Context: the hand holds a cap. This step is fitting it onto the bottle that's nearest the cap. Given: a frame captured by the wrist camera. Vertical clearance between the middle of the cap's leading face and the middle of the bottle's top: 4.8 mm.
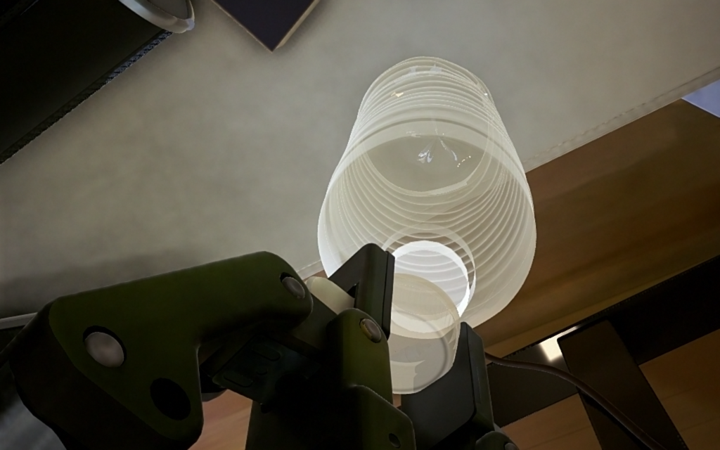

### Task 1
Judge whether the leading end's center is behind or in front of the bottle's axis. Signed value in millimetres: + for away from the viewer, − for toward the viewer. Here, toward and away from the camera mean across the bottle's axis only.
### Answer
5.8
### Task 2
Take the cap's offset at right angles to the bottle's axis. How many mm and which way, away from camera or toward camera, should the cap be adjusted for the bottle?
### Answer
5.8 mm toward the camera.
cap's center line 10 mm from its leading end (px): (396, 347)
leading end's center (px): (401, 321)
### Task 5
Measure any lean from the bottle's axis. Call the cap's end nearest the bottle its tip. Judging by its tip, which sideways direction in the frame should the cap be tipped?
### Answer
Left
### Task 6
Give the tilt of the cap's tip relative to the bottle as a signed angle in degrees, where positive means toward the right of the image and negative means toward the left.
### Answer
+5°
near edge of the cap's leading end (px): (402, 272)
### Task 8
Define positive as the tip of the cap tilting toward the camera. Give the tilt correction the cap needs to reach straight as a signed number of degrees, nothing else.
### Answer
-12
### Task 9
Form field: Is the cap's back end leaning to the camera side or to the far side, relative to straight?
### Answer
The back end leans 12° to the far side.
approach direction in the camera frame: [0.08, -0.32, 0.94]
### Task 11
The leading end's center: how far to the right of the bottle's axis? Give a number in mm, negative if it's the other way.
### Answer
-4.9
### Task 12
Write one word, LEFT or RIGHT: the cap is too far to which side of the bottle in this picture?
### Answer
LEFT
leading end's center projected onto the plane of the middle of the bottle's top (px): (402, 312)
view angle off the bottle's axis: 23°
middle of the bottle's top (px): (423, 292)
